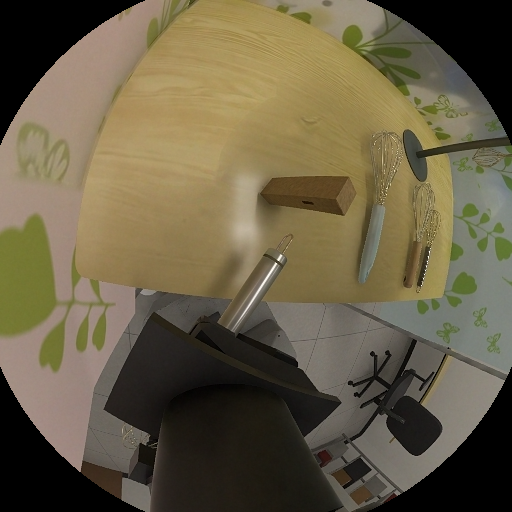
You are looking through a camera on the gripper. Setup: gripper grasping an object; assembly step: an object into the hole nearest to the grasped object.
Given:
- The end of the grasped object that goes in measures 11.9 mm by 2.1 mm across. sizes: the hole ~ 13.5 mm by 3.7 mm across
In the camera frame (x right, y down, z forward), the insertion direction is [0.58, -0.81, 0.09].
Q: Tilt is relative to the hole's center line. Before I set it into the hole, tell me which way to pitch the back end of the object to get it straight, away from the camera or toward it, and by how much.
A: Away from the camera by 4°
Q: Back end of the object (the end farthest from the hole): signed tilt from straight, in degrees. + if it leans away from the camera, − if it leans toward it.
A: -4°
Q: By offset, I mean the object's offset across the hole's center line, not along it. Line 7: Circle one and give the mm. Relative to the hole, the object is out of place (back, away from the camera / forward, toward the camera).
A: Back, away from the camera, 6 mm
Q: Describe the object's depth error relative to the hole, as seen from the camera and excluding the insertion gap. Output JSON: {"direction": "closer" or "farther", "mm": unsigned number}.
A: {"direction": "farther", "mm": 6}
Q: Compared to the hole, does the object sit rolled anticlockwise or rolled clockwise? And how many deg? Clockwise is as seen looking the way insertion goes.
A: Unclear from this view: probably between 17° clockwise and 16° anticlockwise. A closer look or another angle would help.
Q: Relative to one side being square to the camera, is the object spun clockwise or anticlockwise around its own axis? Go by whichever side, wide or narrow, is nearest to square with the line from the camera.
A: clockwise
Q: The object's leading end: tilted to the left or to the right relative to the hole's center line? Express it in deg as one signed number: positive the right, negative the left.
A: -1
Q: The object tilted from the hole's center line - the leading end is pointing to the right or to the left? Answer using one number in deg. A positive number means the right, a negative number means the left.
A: -1
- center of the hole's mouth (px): [307, 202]
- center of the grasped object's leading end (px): [291, 233]
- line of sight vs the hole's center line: 63°
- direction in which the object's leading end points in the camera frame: [0.56, -0.81, 0.16]
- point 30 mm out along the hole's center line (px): [289, 229]
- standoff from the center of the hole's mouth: 30 mm
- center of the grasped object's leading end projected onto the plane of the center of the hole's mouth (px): [309, 207]
